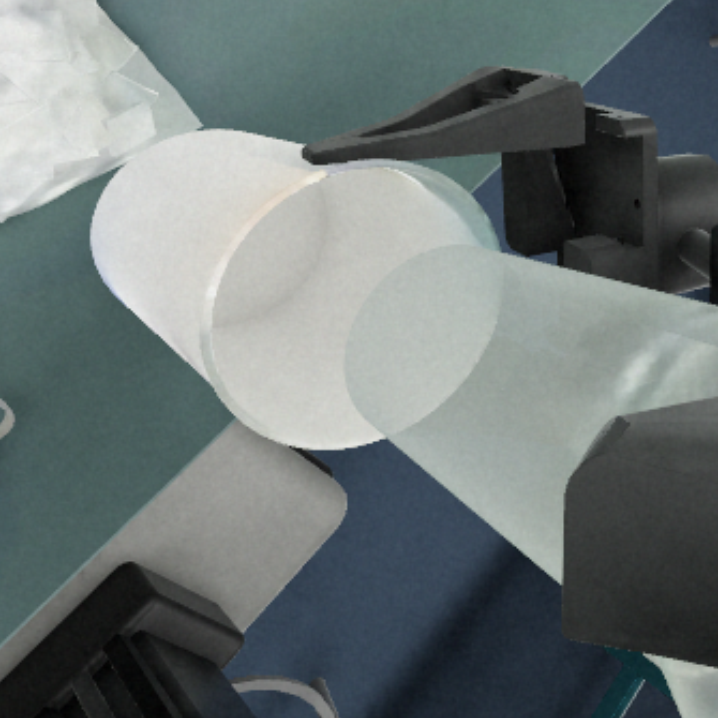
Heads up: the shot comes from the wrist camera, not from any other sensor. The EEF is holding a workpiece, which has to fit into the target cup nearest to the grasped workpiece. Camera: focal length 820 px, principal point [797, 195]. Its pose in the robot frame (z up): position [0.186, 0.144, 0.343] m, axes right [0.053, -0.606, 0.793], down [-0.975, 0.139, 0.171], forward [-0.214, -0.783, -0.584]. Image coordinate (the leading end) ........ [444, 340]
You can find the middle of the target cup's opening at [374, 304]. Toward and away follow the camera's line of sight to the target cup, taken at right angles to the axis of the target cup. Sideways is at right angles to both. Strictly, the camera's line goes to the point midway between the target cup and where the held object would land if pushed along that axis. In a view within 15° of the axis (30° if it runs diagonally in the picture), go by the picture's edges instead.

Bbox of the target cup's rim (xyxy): [211, 166, 498, 442]
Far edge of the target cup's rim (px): [476, 356]
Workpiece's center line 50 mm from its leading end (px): [568, 401]
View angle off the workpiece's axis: 38°
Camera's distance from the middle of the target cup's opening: 27.8 cm
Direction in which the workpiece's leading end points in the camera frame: [-0.81, -0.18, 0.56]
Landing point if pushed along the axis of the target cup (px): [364, 300]
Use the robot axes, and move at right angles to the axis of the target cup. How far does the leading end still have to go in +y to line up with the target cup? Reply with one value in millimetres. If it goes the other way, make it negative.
-3
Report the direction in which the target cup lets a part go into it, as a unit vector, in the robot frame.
[0.00, 0.00, -1.00]
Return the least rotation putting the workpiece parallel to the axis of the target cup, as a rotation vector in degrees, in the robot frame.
[-2, 1, 0]
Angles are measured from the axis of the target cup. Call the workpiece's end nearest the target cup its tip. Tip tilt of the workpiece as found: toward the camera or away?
As found, the tip is tilted 2° toward the camera.
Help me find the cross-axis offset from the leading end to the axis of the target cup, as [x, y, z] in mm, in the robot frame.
[-2.1, -2.7, 0.0]
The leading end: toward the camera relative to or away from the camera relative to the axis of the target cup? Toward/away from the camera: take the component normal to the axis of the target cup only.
Toward
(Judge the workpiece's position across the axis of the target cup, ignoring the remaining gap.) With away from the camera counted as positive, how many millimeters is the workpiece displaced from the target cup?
-3 mm
